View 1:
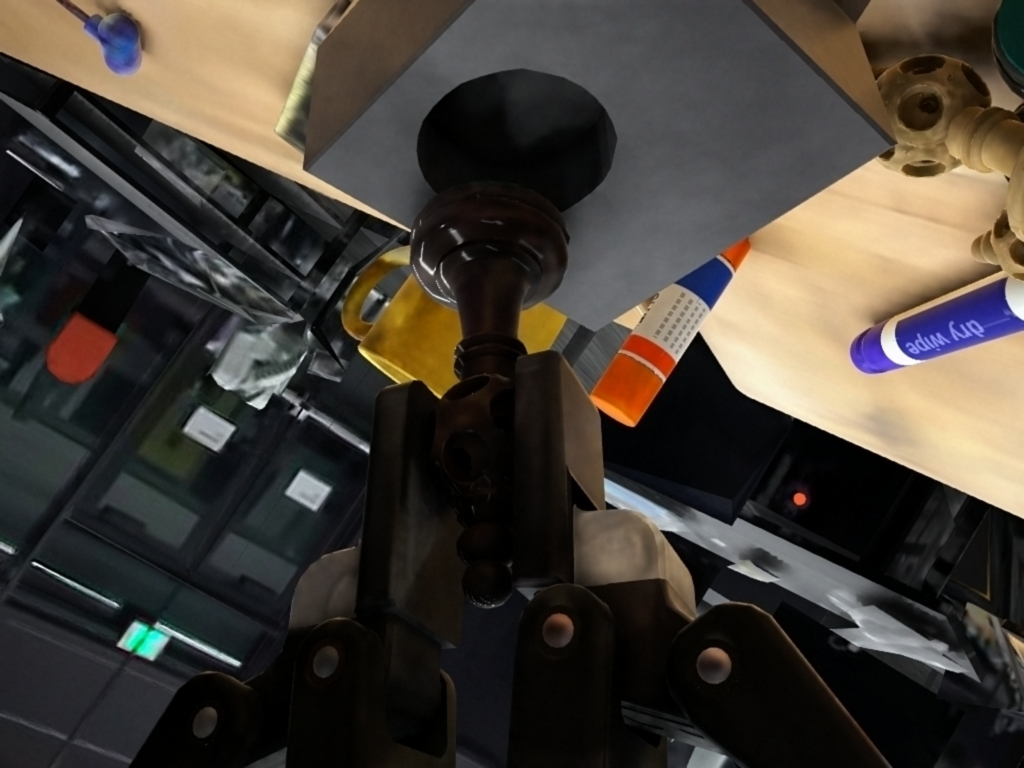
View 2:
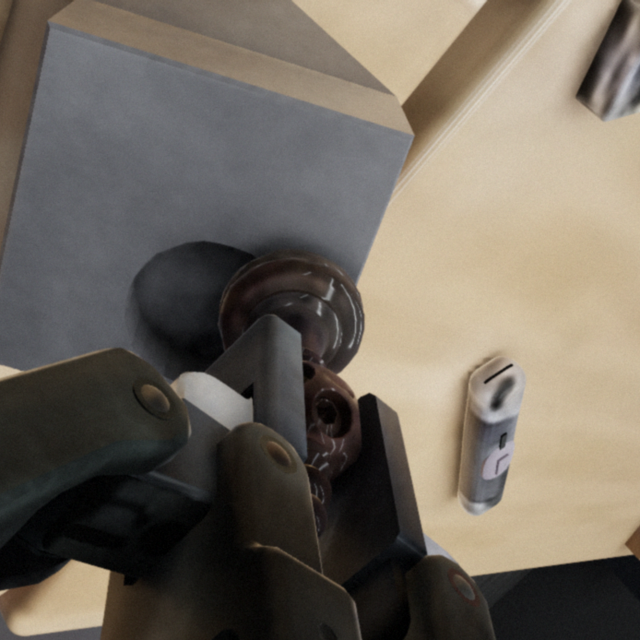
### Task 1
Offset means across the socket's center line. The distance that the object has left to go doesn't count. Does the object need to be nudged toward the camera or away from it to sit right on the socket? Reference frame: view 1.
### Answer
Toward it

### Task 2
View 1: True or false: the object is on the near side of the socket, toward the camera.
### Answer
False

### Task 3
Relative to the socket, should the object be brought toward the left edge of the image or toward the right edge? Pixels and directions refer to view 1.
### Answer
It should be brought toward the right edge.

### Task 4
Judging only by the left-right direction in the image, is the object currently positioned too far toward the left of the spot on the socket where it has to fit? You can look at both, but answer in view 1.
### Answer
Yes
